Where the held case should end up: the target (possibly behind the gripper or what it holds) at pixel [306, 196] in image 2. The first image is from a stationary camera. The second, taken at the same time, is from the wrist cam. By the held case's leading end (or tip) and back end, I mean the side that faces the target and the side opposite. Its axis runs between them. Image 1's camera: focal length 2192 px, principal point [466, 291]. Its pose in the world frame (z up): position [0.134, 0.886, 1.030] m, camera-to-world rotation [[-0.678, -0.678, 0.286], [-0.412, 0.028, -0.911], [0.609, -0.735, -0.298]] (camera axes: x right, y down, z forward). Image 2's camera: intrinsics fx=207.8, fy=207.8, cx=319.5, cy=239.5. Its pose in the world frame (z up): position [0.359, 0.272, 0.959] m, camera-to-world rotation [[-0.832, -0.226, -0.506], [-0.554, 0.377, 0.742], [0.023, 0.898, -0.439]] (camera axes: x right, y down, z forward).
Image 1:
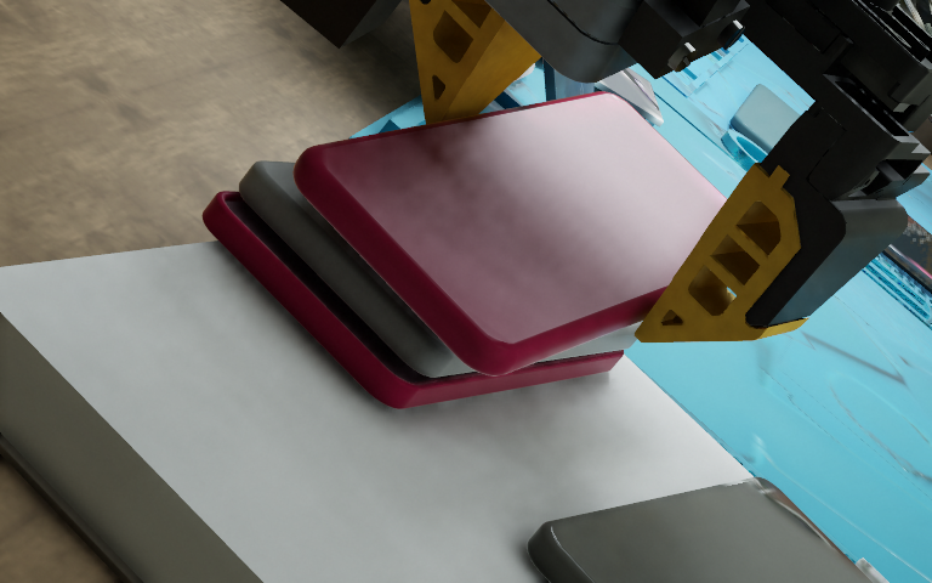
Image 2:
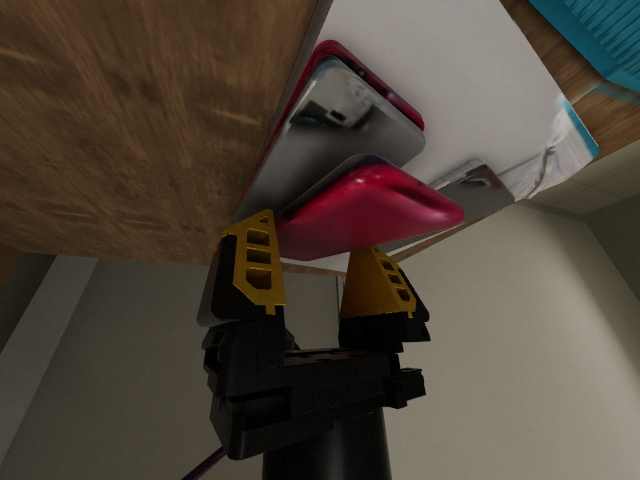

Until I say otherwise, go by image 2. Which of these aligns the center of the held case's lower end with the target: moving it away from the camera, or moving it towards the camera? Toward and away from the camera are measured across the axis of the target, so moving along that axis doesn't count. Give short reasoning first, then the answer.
Image 2: leading end at [319, 229], target at [306, 196]
Image 1: leading end at [545, 229], target at [471, 250]
Let g be the gap along the axis, d the offset away from image 2's camera, and s the offset to the right in image 2
s ≈ 8.6 mm
In image 2 it looks 21.9 mm out along the axis: 0.79 g + 0.61 d - 0.02 s = 21.9
In image 1 it looks 15.9 mm out along the axis: 0.96 g - 0.27 d + 0.07 s = 15.9
Solving: g = 19.1 mm, d = 11.4 mm
=> towards
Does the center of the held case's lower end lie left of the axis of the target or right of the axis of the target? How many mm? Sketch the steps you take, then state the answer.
Leading end at [319, 229], target at [306, 196]
Gap along the axis ≈ 19.2 mm
Pushed straight on, it lands at [319, 206]
Its miss has a component of 12.2 px right
Scale that way ≈ 1.42 px/mm
Offset = 12.2 / 1.42 = 8.6 mm
=> 8.6 mm right
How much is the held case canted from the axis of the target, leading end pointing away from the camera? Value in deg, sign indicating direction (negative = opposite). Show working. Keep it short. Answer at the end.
Leading end at [319, 229]
10 mm back along its center line: [318, 243]
If it were straight, that would be at [319, 242]
The difference has a component of 1.1 px away from the camera
At about 0.64 px/mm, that's 1.1 / 0.64 = 1.7 mm
Its back end leans asin(1.7 / 10) = 10° that way, so its leading end points towards the camera
=> -10
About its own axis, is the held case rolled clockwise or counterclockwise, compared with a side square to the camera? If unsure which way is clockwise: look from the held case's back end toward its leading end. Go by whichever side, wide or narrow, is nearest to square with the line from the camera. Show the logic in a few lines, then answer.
Across its leading end, its midline runs from [272, 216] to [356, 239]
Square to the camera, that would run from [270, 225] to [369, 232]
So it's rolled about 32° clockwise
=> clockwise
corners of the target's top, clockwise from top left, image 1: [249, 155], [491, 169], [653, 327], [445, 354]
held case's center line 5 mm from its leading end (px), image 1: [556, 215]
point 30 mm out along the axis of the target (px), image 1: [543, 162]
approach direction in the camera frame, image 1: [-0.61, 0.73, 0.30]
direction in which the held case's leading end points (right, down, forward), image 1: [-0.53, 0.70, 0.47]
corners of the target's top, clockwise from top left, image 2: [324, 57], [432, 145], [300, 244], [230, 227]
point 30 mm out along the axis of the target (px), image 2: [306, 235]
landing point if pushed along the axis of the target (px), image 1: [498, 285]
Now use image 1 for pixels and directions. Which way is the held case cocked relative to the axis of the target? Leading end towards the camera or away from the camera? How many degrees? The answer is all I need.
11° away
